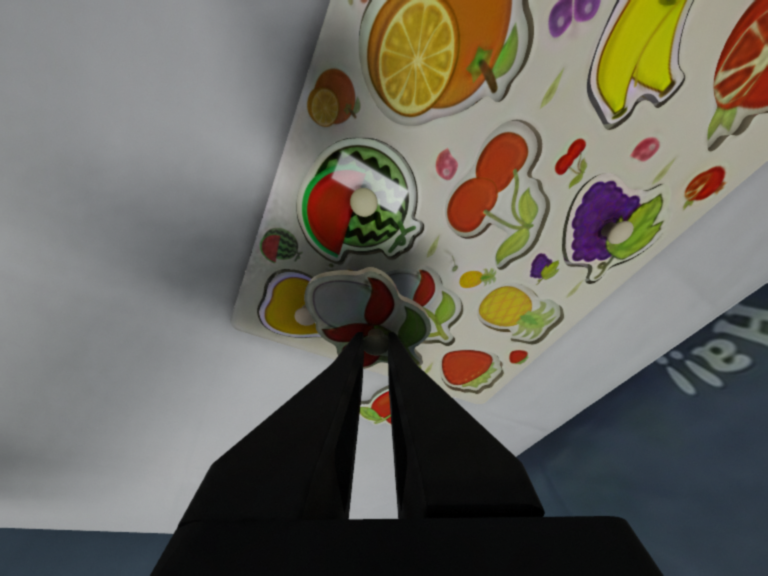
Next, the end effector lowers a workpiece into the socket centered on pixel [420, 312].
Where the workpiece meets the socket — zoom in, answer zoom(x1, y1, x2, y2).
zoom(180, 30, 540, 390)
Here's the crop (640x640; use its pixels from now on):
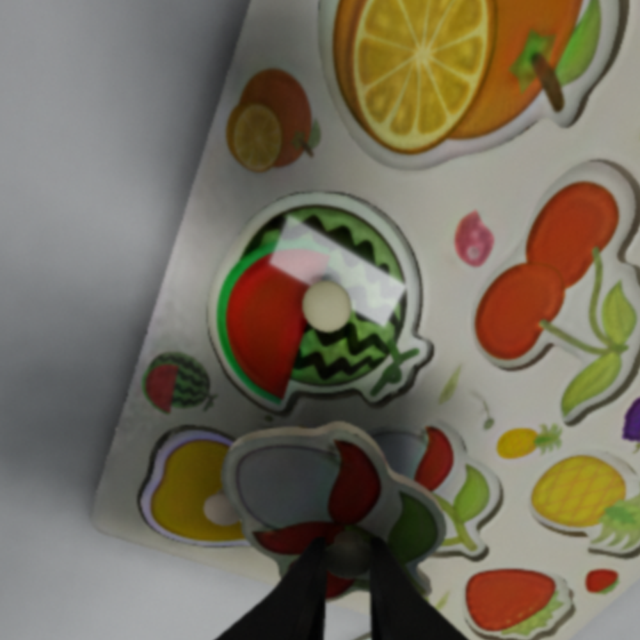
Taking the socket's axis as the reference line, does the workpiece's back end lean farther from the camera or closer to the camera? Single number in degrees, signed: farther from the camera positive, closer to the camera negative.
4
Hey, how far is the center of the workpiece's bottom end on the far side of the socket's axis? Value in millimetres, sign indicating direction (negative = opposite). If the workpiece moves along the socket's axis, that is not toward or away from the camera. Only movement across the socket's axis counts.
-24
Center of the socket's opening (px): [426, 502]
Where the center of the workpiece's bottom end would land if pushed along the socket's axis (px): [339, 469]
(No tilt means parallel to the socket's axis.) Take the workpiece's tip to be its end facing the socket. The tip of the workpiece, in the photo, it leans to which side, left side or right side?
right
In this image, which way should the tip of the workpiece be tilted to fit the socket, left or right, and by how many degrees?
Left, 6 degrees
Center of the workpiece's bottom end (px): [344, 522]
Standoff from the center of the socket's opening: 30 mm
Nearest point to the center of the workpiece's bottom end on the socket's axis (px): [448, 558]
